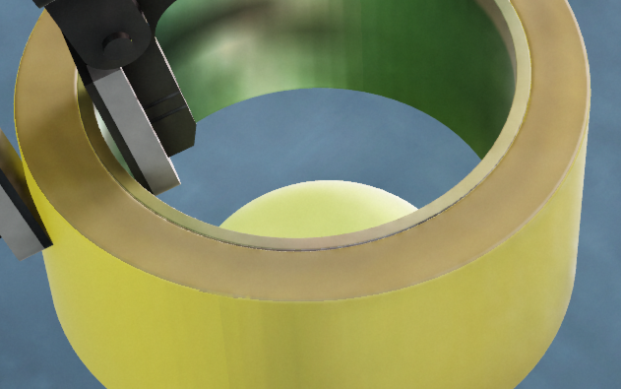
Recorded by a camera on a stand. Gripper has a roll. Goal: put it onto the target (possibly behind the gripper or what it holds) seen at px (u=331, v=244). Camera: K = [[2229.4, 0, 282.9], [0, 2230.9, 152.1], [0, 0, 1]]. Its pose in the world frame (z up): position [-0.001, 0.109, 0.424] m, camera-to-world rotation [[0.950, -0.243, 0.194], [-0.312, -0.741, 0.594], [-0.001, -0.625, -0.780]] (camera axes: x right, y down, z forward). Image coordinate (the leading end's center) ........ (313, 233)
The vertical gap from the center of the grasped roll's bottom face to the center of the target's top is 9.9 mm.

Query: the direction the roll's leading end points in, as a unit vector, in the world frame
[0.04, -0.02, -1.00]

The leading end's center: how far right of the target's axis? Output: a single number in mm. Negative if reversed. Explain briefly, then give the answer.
Leading end at (313, 233), target at (331, 244)
Gap along the axis ≈ 9.9 mm
Pushed straight on, it lands at (312, 263)
Its miss has a component of 17.8 px left
Scale that way ≈ 5.02 px/mm
Offset = 17.8 / 5.02 = 3.5 mm
So: -3.5

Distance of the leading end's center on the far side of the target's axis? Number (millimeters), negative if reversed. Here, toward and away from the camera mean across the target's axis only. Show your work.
Leading end at (313, 233), target at (331, 244)
Gap along the axis ≈ 9.9 mm
Pushed straight on, it lands at (312, 263)
Its miss has a component of 19.3 px closer to the camera
Scale that way ≈ 4.06 px/mm
Offset = 19.3 / 4.06 = 4.8 mm
So: -4.8

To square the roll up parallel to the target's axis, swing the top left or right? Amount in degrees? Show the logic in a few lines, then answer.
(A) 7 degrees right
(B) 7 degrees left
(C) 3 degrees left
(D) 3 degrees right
Leading end at (313, 233)
30 mm back along its center line: (307, 135)
If it were straight, that would be at (315, 136)
The difference has a component of 8.0 px left
At about 5.41 px/mm, that's 8.0 / 5.41 = 1.5 mm
Its top leans asin(1.5 / 30) = 3° that way, so its leading end points right
So: D

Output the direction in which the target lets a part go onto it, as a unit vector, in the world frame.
[0.00, 0.00, -1.00]

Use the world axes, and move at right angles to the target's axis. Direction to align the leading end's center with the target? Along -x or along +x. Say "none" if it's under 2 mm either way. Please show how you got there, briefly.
Move right ≈ 3.5 mm, along [0.94, -0.34, 0.00]
Move farther from the camera ≈ 4.8 mm, along [0.34, 0.94, 0.00]
x: 3.5 × 0.94 + 4.8 × 0.34 = 4.9 mm
So: +x

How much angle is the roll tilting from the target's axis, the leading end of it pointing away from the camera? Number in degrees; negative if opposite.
0

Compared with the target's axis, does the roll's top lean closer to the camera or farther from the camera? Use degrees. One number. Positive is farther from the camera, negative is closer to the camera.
0

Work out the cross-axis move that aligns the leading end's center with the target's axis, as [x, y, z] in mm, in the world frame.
[4.9, 3.3, 0.0]
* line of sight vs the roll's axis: 37 degrees
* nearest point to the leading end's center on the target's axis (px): (331, 214)
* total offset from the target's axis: 5.9 mm
